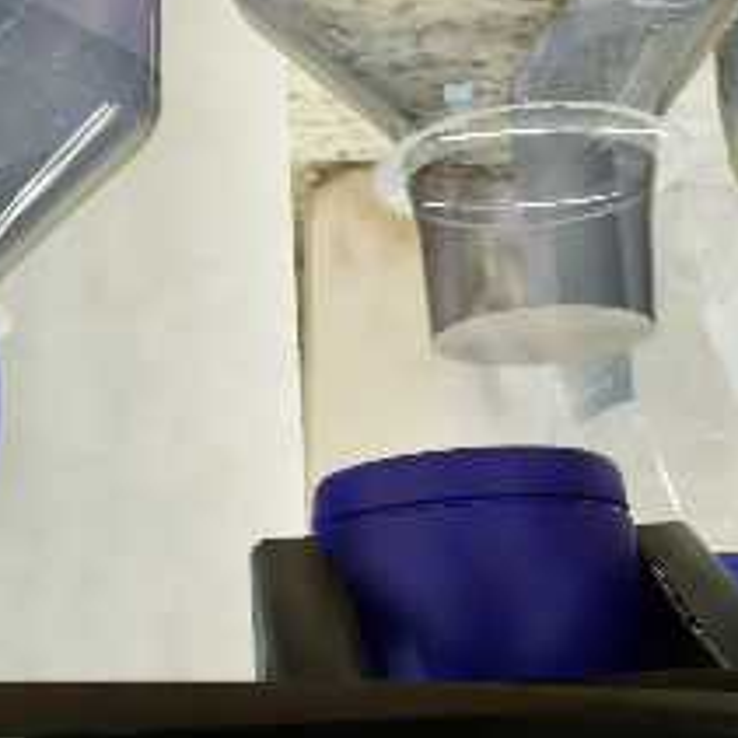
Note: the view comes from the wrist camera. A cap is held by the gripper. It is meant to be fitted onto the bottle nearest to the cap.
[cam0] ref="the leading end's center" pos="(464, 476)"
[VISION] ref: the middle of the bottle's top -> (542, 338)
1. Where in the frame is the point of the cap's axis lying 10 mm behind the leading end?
(473, 580)
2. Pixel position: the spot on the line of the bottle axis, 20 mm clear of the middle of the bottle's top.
(556, 528)
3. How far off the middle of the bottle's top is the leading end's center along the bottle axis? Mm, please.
16.5 mm
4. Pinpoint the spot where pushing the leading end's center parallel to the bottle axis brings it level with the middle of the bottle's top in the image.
(454, 311)
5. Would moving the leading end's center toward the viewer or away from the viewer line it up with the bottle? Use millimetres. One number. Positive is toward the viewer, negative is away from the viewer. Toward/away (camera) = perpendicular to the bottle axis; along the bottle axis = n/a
-12.5
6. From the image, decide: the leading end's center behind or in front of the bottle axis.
In front
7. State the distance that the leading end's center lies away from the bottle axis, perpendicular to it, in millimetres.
15.1
